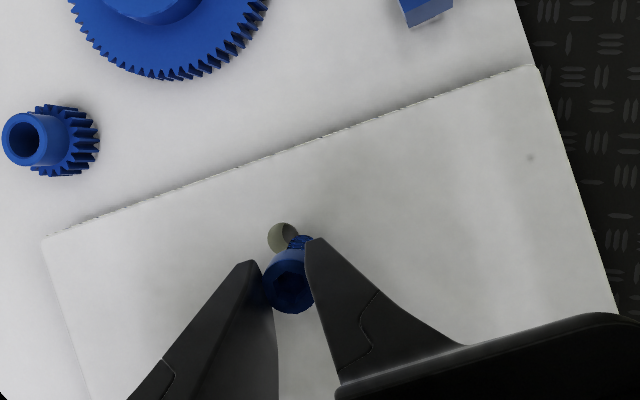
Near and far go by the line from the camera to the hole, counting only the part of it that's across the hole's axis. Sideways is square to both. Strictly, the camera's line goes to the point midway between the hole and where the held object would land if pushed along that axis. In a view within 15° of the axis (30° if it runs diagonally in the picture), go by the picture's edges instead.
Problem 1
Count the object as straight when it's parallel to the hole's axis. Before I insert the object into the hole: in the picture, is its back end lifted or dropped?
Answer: Dropped
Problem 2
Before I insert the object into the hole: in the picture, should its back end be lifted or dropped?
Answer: Lifted
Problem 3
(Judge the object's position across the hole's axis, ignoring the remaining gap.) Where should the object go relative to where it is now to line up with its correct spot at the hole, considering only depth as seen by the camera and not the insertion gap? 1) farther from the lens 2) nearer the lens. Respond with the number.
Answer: 1
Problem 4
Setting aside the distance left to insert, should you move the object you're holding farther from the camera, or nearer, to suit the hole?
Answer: Farther
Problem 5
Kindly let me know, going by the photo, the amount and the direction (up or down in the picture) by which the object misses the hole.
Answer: Down, 5.1 mm
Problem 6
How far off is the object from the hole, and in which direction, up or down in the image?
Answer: 5.1 mm down
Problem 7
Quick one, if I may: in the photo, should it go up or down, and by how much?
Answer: Up, 5.1 mm
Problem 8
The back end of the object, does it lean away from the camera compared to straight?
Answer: No
